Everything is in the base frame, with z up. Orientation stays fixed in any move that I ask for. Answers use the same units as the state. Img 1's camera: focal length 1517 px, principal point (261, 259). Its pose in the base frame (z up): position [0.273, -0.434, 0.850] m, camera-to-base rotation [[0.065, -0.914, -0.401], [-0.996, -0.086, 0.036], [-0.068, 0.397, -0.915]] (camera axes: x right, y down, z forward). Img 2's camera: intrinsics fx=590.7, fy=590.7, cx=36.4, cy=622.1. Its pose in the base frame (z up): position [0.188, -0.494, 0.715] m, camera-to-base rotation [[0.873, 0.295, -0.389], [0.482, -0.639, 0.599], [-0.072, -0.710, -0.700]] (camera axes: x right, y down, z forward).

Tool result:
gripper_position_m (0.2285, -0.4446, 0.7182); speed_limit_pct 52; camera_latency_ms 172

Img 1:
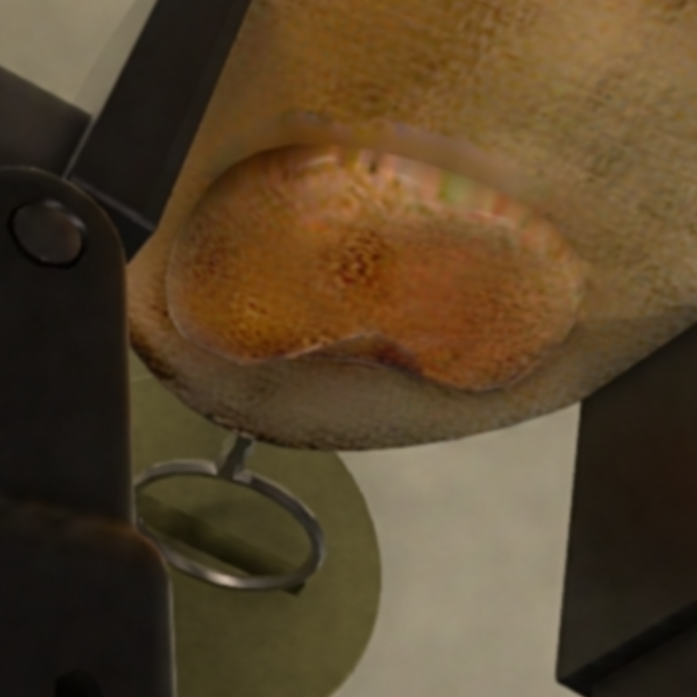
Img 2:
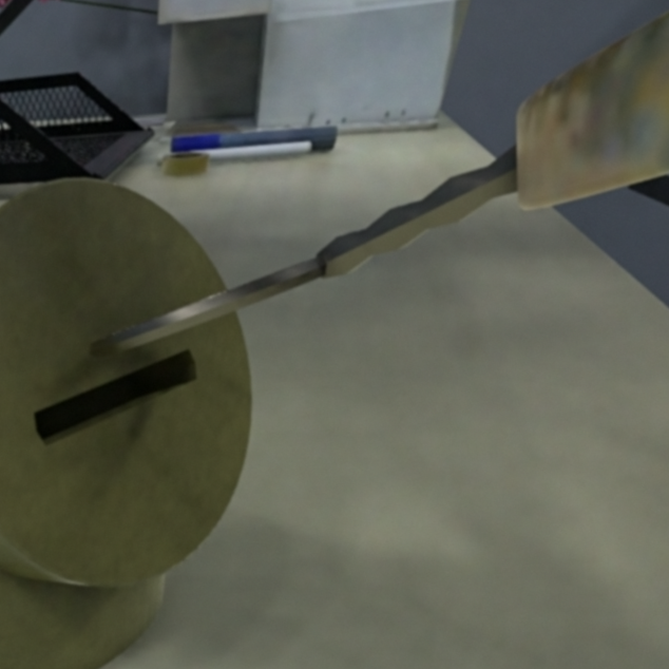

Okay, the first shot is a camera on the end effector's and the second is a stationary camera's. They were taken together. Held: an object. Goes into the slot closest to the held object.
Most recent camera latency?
172 ms
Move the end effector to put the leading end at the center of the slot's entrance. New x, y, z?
(0.2290, -0.4476, 0.7119)
